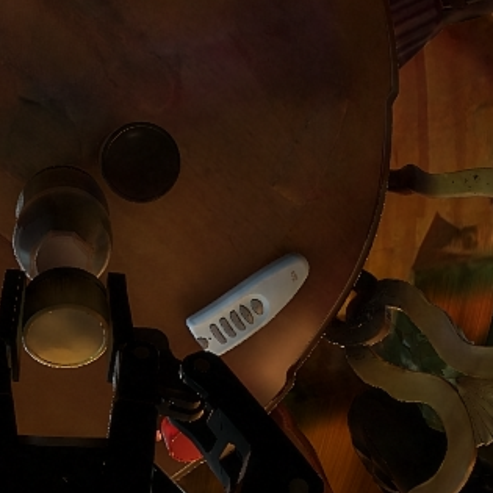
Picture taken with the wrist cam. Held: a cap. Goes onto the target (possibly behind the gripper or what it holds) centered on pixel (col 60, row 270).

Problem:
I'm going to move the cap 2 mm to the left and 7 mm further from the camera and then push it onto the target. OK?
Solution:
Not yet. That move goes the wrong way. Tilt the cap's rear end 19 degrees nearer to the camera, pivoting on its leading end. Move the cap 2 mm to the left and 7 mm nearer to the camera. Then guide it straight on.
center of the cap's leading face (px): (65, 301)
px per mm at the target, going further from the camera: 2.3
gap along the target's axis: 18 mm
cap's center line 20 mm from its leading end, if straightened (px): (65, 322)
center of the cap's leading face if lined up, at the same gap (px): (60, 283)
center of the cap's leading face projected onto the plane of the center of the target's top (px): (65, 286)
